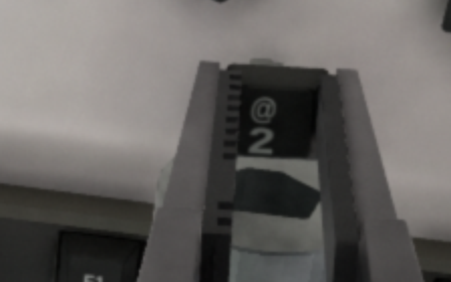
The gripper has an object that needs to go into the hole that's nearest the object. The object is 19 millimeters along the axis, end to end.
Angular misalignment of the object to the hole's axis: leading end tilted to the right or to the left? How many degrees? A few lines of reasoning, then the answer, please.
Leading end at [271, 161]
10 mm back along its center line: [275, 112]
If it were straight, that would be at [279, 113]
The difference has a component of 4.3 px to the left
At about 5.6 px/mm, that's 4.3 / 5.6 = 0.8 mm
Its tail end leans asin(0.8 / 10) = 5° that way, so its leading end points to the right
Answer: 5° right
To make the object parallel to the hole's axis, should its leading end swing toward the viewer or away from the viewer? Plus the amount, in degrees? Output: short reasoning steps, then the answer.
If it were straight, the object would be seen about 61° from end-on
It's seen about 61° from end-on
Its tail end leans 61 - 61 = 0°
Answer: 0°
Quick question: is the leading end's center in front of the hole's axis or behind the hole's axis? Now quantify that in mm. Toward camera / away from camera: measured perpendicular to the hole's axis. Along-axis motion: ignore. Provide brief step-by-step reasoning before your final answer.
Leading end at [271, 161], hole at [264, 191]
Gap along the axis ≈ 8.2 mm
Pushed straight in, it lands at [265, 200]
Its miss has a component of 8.9 px toward the viewer
Scale that way ≈ 2.81 px/mm
Offset = 8.9 / 2.81 = 3.2 mm
Answer: 3.2 mm in front
